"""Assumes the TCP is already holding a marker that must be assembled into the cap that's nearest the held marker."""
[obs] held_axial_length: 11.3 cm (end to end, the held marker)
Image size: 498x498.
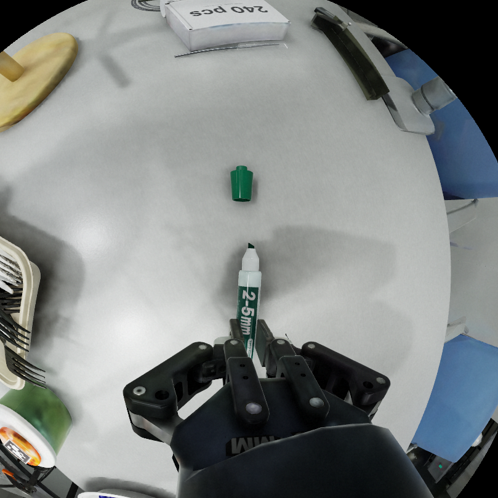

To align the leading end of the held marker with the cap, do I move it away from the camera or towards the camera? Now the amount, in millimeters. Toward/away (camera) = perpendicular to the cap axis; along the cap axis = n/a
Hard to tell from this view: probably between 9.0 mm towards and 9.0 mm away. I'd look again from closer, or from another side.
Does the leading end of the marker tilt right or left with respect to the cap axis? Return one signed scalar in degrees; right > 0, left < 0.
0
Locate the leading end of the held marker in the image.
(250, 242)
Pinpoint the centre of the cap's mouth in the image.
(241, 200)
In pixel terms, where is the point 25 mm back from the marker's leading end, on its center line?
(248, 275)
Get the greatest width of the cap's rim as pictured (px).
17
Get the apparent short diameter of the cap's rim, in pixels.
3
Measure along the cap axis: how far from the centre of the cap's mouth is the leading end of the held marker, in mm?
34.1 mm
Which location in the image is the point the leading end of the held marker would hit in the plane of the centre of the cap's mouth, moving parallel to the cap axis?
(250, 199)
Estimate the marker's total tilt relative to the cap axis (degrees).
7
